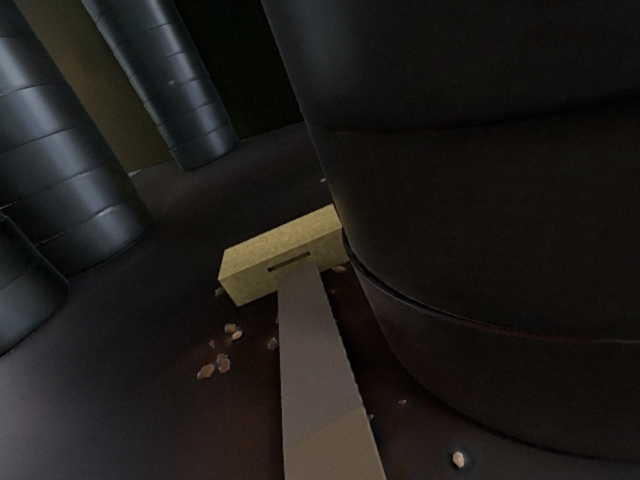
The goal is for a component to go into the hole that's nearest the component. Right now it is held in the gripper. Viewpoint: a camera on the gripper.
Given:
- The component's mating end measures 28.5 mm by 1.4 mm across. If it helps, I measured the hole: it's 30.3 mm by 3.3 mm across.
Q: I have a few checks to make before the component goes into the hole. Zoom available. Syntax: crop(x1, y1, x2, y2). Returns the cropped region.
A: crop(220, 220, 430, 430)
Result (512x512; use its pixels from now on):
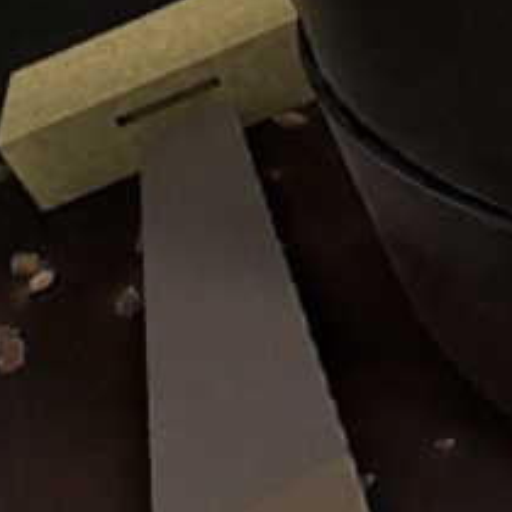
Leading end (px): [184, 122]
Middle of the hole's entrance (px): [167, 102]
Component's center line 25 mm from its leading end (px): [193, 169]
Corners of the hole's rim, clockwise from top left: [113, 119], [217, 75], [221, 84], [119, 128]
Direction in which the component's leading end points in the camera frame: [-0.15, -0.36, 0.92]
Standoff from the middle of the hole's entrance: 6 mm
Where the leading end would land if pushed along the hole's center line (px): [183, 110]
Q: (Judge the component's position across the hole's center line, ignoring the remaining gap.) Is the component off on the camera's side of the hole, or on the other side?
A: the other side
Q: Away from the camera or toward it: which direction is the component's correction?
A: Toward the camera.
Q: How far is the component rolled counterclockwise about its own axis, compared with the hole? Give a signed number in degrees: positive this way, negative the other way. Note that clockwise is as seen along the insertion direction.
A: 8.1
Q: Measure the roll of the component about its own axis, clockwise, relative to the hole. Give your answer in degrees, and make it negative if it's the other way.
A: -8.1
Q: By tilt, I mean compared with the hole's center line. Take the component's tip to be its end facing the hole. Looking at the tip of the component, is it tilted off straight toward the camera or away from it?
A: Away
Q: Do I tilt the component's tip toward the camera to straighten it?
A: Yes.
